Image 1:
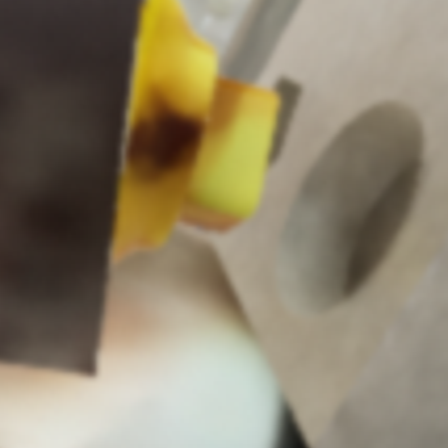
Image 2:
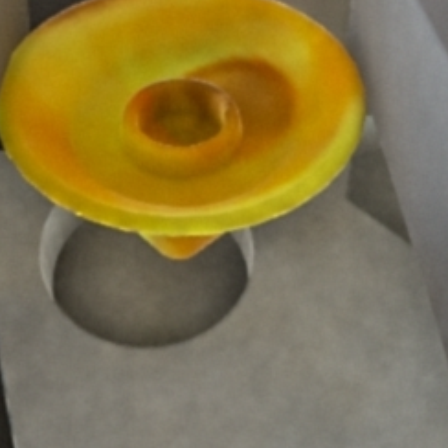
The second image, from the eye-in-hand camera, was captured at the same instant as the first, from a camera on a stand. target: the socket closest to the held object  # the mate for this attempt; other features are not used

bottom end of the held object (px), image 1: (251, 167)
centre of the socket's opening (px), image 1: (340, 206)
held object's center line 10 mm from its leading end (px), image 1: (169, 144)
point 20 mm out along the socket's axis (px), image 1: (182, 128)
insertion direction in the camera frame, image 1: [0.89, 0.42, 0.14]
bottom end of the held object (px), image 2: (181, 195)
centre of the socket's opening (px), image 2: (145, 248)
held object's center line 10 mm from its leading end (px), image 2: (180, 133)
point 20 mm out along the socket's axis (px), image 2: (134, 165)
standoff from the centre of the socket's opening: 10 mm
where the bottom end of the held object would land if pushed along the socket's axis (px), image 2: (183, 232)
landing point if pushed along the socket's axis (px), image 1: (321, 201)
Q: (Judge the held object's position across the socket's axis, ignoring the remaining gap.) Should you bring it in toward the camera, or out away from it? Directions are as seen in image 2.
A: In toward the camera
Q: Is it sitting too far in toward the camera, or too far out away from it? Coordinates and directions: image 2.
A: Too far out away from it
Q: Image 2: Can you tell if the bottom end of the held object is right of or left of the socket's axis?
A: right
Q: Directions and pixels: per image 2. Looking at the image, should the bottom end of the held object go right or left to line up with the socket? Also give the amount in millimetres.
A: 5 mm left
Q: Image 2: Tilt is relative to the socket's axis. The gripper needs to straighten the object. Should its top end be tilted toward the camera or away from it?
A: toward
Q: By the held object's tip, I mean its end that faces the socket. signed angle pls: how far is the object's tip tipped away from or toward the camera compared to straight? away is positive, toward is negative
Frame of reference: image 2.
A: -11°
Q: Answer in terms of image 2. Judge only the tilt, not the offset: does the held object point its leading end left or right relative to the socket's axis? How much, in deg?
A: 1° left
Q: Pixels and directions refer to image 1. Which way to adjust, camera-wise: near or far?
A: Near.
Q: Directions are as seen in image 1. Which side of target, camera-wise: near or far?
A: Far.
